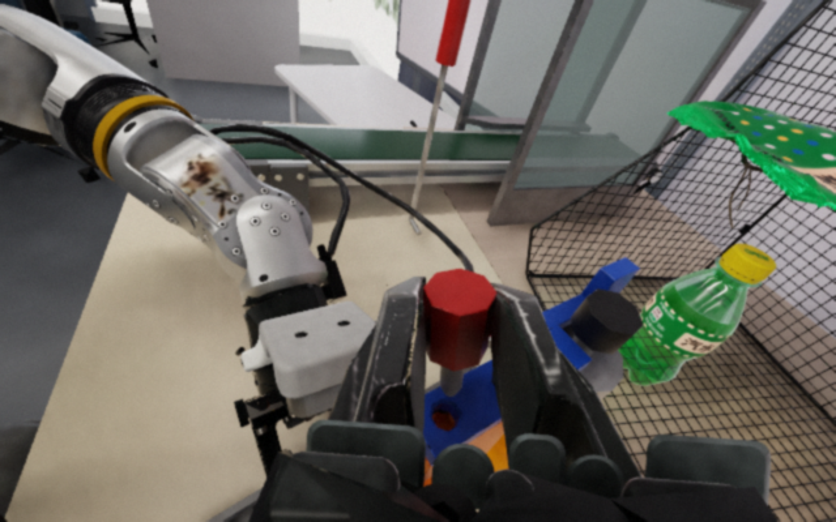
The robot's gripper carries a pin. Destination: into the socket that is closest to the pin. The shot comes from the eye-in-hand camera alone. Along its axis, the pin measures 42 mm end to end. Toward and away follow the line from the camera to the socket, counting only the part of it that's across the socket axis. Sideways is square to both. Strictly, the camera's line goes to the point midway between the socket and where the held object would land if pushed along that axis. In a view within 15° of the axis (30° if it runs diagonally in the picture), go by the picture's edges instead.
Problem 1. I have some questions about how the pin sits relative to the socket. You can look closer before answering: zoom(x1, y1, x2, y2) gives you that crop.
zoom(390, 320, 540, 470)
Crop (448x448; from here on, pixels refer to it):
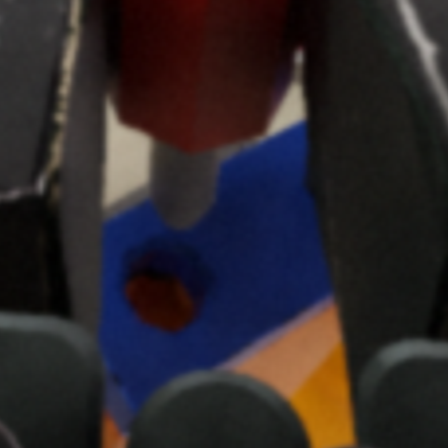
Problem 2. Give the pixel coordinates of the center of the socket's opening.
(167, 285)
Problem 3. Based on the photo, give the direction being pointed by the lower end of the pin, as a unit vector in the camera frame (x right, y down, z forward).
[-0.01, 0.81, 0.58]
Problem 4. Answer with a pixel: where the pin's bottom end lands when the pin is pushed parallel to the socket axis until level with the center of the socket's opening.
(169, 230)
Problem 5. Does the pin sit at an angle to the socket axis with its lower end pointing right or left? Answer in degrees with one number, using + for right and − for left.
+13
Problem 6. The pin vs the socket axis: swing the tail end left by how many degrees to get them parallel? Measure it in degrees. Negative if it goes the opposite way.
-13
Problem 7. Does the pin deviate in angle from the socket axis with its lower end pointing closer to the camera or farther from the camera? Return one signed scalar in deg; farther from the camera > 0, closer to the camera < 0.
-1
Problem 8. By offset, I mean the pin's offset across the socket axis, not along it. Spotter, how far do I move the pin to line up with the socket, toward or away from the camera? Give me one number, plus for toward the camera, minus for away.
+5.5 mm
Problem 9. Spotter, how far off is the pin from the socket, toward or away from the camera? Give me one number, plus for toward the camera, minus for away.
-5.5 mm
